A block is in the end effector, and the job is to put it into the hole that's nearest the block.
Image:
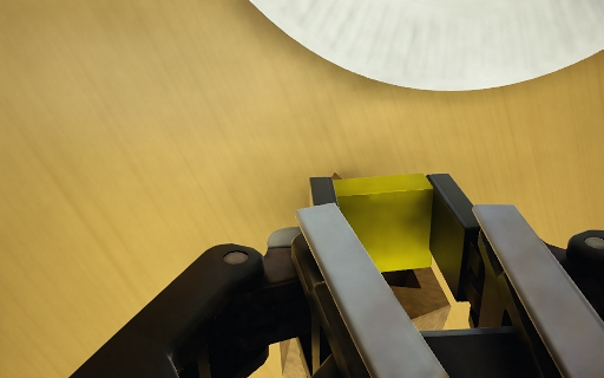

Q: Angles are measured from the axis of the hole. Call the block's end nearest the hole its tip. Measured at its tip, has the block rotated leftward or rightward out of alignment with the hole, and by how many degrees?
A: Rightward, 12°
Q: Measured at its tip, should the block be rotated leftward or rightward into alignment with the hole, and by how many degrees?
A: Leftward, 12°
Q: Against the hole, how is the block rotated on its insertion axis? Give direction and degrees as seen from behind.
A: Anticlockwise 3°
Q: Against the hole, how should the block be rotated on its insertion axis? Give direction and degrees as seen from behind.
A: Clockwise 3°
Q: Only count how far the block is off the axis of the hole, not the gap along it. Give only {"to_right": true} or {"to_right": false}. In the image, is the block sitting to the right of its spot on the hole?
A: {"to_right": true}
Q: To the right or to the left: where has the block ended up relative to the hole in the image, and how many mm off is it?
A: To the right, 1.3 mm
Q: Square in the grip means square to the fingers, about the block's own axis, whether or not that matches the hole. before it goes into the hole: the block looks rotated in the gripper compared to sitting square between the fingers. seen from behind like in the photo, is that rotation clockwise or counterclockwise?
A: counterclockwise
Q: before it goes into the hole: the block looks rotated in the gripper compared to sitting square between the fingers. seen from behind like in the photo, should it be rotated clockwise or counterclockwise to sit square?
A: clockwise
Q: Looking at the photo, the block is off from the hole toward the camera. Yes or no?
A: Yes
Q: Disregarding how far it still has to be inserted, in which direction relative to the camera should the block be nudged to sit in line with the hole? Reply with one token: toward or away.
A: away
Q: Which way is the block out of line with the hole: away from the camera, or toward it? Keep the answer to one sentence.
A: It is out of line toward the camera.
